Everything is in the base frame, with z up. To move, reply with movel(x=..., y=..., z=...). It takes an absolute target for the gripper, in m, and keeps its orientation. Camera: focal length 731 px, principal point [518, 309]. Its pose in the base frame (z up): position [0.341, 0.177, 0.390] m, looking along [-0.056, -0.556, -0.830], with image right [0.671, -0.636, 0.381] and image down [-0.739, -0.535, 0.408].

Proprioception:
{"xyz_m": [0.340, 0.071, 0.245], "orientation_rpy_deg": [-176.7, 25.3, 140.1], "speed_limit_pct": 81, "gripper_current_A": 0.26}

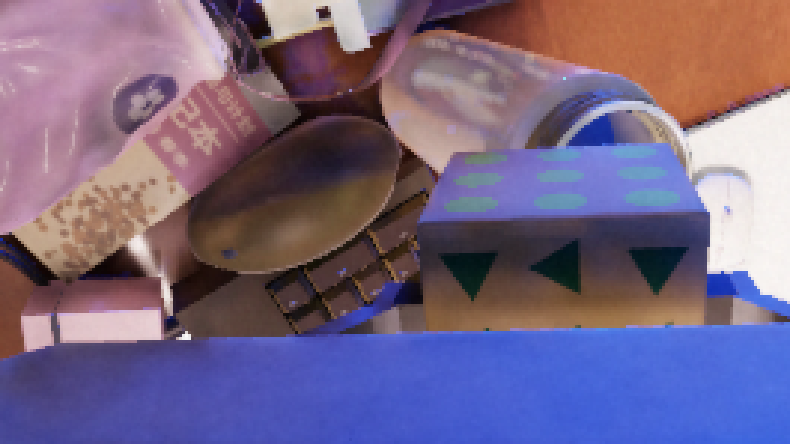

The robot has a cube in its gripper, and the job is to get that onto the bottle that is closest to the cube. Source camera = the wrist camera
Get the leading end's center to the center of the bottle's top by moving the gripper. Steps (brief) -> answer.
Now at [0.340, 0.071, 0.245]
Move by [0.027, -0.016, -0.022]
x: 0.340 + 0.027 = 0.367
y: 0.071 - 0.016 = 0.055
z: 0.245 - 0.022 = 0.223
Final answer: movel(x=0.367, y=0.055, z=0.223)
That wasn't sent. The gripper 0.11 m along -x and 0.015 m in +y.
movel(x=0.230, y=0.086, z=0.245)
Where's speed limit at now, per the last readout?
81%
